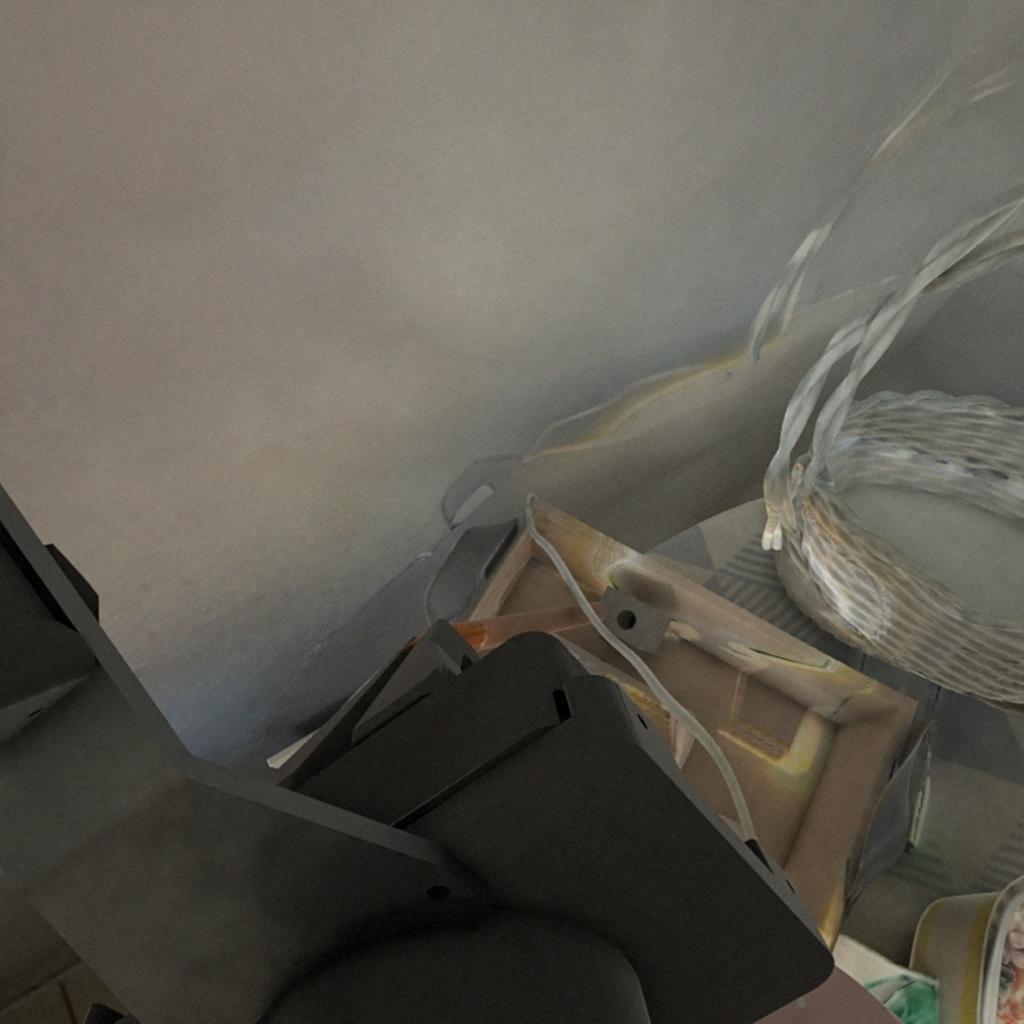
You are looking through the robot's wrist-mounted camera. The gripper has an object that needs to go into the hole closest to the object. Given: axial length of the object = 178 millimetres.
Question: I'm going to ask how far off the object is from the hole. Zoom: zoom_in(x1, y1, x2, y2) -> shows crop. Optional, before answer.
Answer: zoom_in(550, 580, 650, 680)
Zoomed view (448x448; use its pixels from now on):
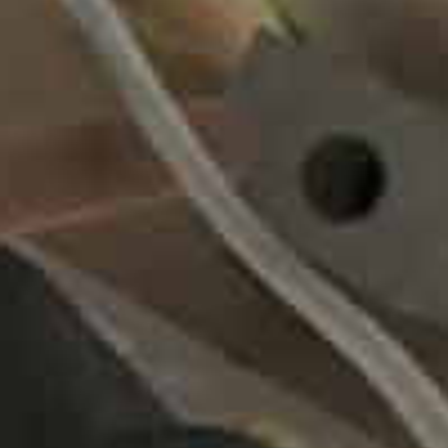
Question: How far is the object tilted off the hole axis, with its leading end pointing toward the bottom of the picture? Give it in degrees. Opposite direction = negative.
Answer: -8
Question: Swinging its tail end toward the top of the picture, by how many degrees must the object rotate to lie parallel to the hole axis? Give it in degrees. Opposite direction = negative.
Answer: +8
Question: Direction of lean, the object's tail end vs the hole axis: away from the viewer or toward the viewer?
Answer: Toward
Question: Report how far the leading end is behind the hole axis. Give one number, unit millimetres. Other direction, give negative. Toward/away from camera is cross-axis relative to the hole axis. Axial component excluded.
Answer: +3.4
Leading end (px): (212, 140)
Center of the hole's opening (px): (342, 178)
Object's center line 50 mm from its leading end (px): (63, 170)
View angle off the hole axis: 22°
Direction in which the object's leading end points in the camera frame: [0.39, 0.07, 0.92]
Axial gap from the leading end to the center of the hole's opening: 30.3 mm
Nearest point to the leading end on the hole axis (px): (242, 143)
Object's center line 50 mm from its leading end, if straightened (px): (8, 69)
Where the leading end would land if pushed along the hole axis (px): (313, 176)
